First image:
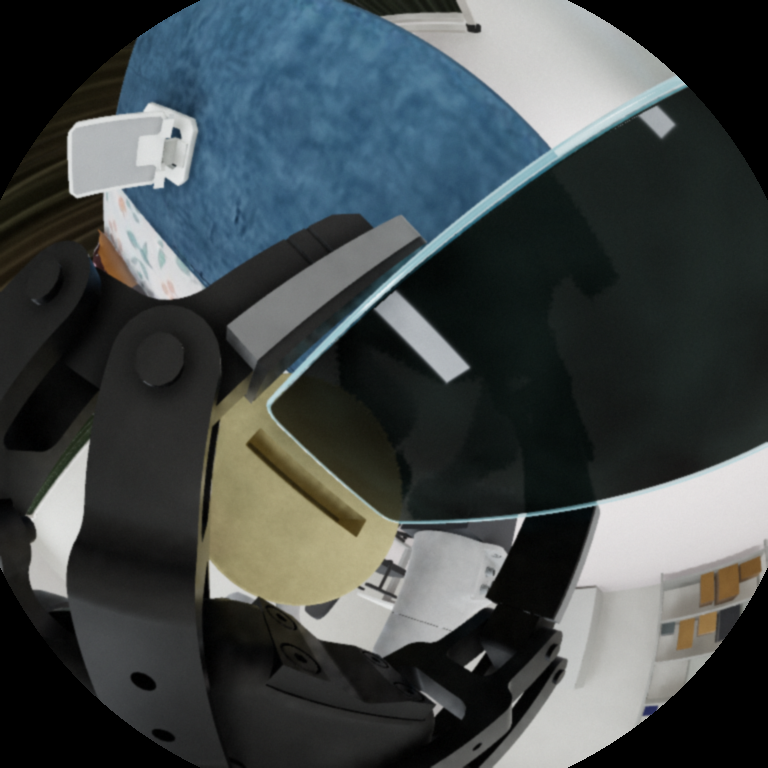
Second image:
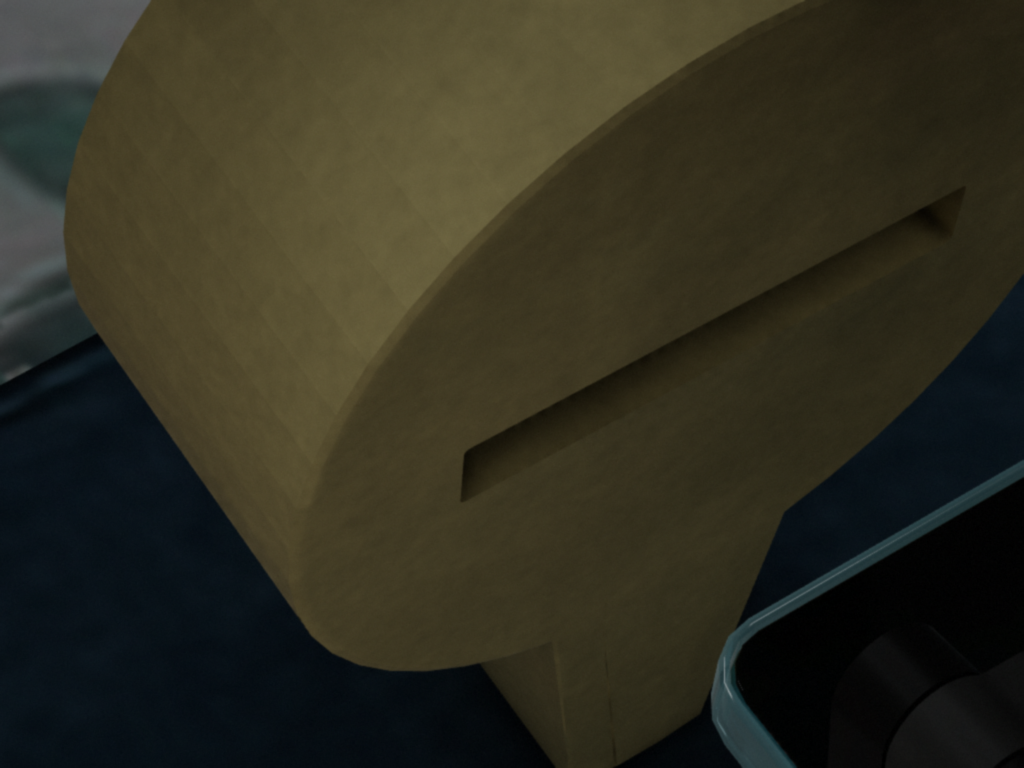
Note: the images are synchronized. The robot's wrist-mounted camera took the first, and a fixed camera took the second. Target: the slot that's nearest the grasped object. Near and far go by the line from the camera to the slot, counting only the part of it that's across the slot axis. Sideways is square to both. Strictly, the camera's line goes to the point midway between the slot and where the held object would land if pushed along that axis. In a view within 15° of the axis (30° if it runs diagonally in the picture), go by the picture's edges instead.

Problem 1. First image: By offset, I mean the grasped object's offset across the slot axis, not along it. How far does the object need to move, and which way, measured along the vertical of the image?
8 mm toward the bottom
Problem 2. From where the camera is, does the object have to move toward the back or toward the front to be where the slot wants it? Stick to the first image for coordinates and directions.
back
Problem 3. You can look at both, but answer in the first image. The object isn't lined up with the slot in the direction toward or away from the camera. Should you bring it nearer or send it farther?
Farther
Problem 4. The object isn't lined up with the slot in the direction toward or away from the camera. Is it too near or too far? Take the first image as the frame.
Too near
